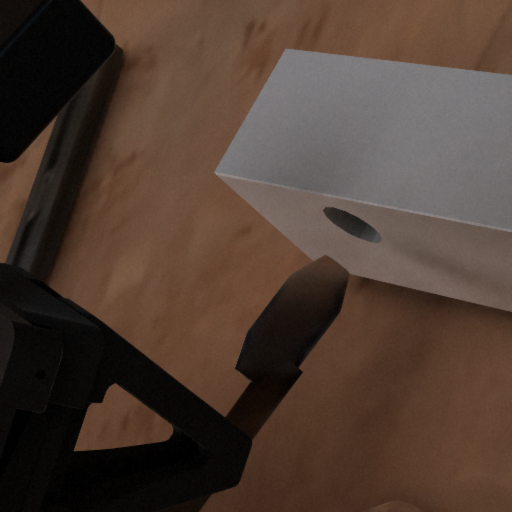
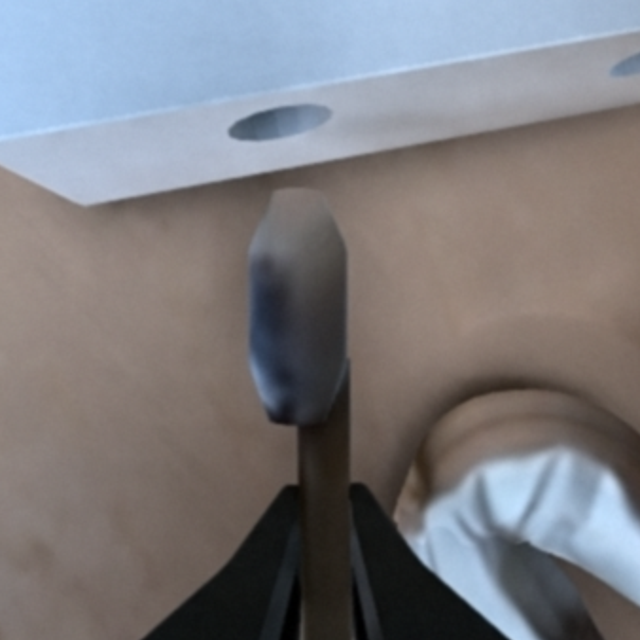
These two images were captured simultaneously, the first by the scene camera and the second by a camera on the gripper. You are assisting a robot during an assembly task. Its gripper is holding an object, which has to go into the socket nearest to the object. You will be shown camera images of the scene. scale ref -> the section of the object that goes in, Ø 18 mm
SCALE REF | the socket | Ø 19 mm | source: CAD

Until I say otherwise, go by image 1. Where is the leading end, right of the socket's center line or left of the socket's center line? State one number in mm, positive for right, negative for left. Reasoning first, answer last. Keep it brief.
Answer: Leading end at (337, 264), socket at (352, 225)
Gap along the axis ≈ 12.1 mm
Pushed straight in, it lands at (357, 228)
Its miss has a component of 5.4 px right
Scale that way ≈ 3.52 px/mm
Offset = 5.4 / 3.52 = 1.5 mm
=> 1.5
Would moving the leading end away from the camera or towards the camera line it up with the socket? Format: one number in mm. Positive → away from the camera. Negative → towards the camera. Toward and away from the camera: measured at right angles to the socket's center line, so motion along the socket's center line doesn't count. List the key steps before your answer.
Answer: Image 1: leading end at (337, 264), socket at (352, 225)
Image 2: leading end at (297, 192), socket at (280, 124)
Let g be the gap along the axis, d the offset away from image 1's camera, and s the offset to the right in image 1
s ≈ 1.5 mm
In image 1 it looks 11.8 mm out along the axis: 0.96 g + 0.28 d = 11.8
In image 2 it looks 0.5 mm across the axis (right is positive): -0.8 d + 0.6 s = 0.5
Solving: g = 12.1 mm, d = 0.5 mm
=> -0.5
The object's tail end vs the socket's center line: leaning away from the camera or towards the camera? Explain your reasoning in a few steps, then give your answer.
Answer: If it were straight, the object would be seen about 75° from end-on
It's seen about 83° from end-on
Its tail end leans 83 - 75 = 8° away from the camera, so its leading end points towards the camera
=> Away
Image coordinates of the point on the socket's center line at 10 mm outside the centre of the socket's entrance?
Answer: (336, 254)
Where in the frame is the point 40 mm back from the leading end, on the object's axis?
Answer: (253, 377)
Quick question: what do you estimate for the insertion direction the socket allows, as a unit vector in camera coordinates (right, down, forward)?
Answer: [0.48, -0.84, 0.24]
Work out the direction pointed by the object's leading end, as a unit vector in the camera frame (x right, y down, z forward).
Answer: [0.59, -0.80, 0.09]
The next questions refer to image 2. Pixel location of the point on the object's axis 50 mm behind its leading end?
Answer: (301, 467)
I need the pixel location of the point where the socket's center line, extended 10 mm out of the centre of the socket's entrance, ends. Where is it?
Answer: (292, 179)
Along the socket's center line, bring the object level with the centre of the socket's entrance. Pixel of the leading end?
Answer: (284, 125)
